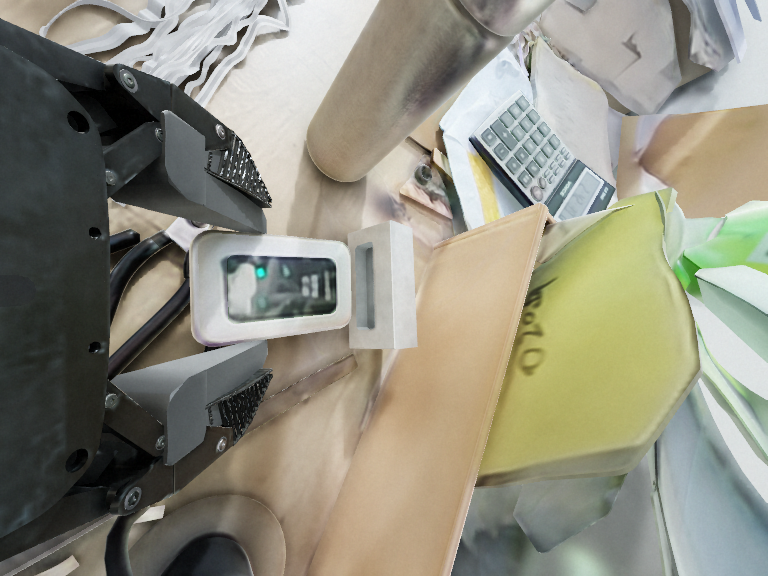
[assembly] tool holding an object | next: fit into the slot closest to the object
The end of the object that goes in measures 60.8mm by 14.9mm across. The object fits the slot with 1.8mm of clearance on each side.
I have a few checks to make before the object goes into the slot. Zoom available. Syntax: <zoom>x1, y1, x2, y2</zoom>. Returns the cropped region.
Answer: <zoom>80, 130, 380, 430</zoom>
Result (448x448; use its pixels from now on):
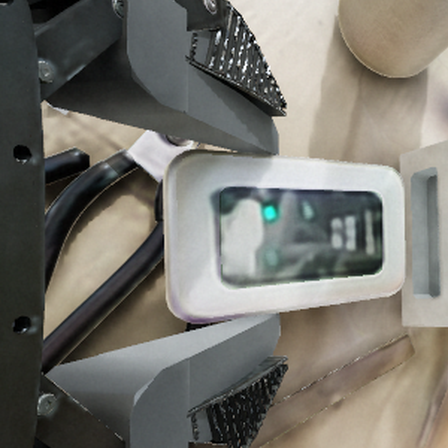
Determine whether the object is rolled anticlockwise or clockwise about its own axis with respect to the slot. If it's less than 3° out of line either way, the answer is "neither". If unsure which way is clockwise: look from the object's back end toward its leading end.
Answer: clockwise
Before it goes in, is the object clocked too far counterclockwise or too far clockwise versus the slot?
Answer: clockwise
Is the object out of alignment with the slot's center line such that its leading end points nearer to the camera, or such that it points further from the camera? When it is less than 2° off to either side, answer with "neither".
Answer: nearer
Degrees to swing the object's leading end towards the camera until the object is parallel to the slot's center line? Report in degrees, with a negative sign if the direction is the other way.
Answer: -8
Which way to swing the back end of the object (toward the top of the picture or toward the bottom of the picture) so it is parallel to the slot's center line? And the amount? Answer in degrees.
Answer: up, 7°
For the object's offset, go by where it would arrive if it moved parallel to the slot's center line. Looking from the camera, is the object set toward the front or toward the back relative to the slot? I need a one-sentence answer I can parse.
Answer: It is set toward the back.
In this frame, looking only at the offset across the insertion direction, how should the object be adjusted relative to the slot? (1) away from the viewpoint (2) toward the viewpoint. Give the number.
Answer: 2
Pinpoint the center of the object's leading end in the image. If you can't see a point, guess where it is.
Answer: [398, 230]
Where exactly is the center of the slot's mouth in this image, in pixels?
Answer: [425, 232]
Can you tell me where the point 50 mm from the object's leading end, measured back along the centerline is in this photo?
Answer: [298, 233]
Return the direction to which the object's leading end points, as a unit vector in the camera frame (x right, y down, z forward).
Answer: [0.75, -0.03, 0.66]
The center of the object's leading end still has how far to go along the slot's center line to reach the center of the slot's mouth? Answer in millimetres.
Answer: 10.5 mm
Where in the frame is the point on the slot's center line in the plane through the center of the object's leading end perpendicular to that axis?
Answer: [409, 230]
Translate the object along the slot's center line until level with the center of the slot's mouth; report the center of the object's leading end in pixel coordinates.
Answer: [414, 232]
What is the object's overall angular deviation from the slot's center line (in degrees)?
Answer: 10°
